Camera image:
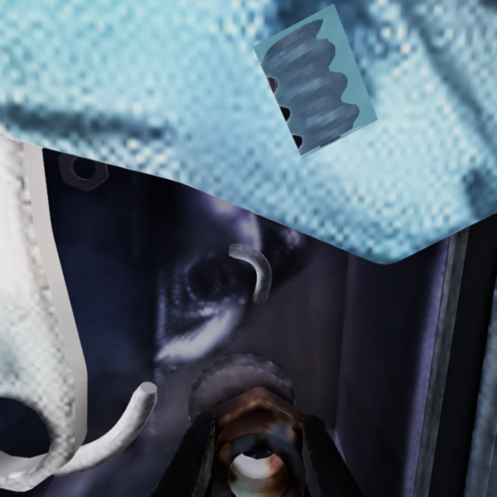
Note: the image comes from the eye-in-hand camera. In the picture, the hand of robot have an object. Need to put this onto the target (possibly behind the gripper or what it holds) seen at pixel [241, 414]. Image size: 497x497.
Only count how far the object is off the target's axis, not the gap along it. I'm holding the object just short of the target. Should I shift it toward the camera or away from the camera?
I should shift it toward the camera.
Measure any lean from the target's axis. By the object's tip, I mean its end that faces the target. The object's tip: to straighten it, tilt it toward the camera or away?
Toward, by 7.0°.
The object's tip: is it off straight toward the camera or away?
Away, by 7.0°.
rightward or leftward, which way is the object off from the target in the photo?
rightward
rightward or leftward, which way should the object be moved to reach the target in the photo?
leftward
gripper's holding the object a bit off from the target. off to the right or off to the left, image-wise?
to the right
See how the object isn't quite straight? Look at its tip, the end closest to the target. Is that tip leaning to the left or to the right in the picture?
Right
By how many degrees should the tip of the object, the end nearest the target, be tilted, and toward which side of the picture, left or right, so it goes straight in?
2.8° to the left
